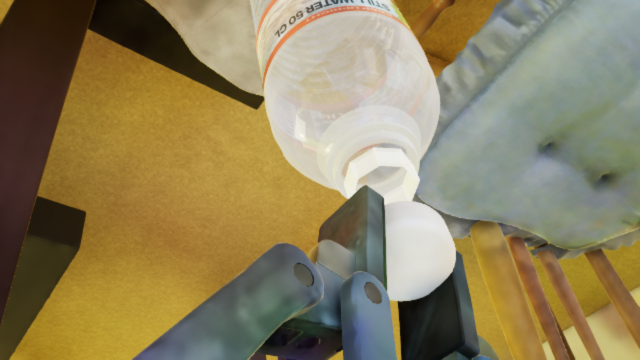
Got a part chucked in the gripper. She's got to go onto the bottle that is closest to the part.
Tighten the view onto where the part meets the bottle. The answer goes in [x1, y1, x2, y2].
[300, 110, 490, 300]
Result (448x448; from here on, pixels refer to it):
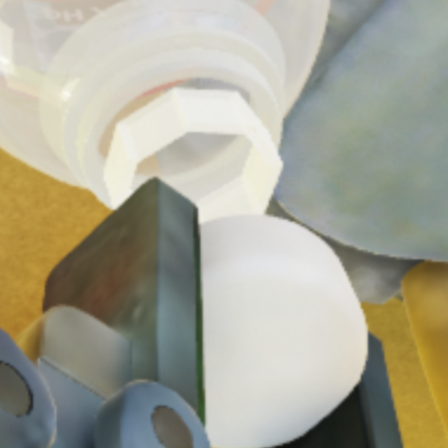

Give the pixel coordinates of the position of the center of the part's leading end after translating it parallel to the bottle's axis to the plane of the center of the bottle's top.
[199, 209]

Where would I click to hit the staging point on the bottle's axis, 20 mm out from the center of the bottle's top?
[238, 297]

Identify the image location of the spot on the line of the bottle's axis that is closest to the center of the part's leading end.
[235, 290]

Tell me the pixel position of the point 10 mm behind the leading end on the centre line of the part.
[253, 359]

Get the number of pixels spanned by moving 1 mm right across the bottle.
7.6

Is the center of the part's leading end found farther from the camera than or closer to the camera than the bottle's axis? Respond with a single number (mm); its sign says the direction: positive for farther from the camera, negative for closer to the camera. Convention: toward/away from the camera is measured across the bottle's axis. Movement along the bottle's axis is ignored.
4

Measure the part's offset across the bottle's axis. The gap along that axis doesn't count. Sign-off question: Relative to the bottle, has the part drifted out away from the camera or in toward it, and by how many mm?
Out away from the camera, 4 mm

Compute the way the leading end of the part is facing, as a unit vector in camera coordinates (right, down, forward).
[-0.07, -0.45, 0.89]

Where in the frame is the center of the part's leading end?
[236, 312]

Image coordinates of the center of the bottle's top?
[198, 187]

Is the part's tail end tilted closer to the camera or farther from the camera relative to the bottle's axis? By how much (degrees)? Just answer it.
Closer, 15 deg

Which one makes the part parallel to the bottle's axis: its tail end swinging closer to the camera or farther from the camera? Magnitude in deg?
Farther, 15 deg

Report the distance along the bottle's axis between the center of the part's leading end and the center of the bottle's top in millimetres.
19 mm

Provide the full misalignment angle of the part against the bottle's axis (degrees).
15 deg
